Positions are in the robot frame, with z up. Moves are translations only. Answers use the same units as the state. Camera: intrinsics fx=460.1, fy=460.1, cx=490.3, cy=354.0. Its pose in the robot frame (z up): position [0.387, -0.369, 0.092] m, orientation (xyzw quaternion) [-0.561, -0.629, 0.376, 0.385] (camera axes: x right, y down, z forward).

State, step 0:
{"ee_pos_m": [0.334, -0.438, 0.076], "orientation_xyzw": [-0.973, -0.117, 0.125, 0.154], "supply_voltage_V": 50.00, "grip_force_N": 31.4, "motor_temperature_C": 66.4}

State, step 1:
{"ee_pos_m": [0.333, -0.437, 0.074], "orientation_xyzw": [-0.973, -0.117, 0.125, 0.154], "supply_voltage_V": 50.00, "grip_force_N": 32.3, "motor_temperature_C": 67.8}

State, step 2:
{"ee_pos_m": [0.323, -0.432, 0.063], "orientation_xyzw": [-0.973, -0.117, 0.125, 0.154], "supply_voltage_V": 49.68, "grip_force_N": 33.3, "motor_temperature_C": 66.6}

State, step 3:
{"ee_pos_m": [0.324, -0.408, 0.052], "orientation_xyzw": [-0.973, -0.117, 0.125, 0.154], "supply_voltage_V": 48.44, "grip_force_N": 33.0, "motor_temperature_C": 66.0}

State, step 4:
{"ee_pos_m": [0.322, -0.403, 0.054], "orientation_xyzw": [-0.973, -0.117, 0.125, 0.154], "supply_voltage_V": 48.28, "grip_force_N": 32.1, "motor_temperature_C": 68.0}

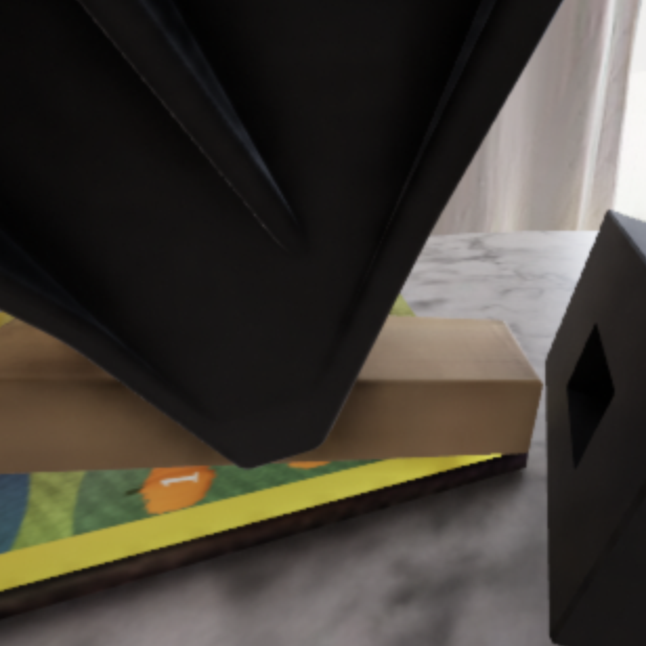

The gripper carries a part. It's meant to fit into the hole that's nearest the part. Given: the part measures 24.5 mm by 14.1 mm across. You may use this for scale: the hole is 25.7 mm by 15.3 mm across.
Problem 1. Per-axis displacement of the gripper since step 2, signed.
[-0.001, 0.029, -0.009]
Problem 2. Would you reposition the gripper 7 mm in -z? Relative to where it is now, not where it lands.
[0.000, 0.000, -0.007]
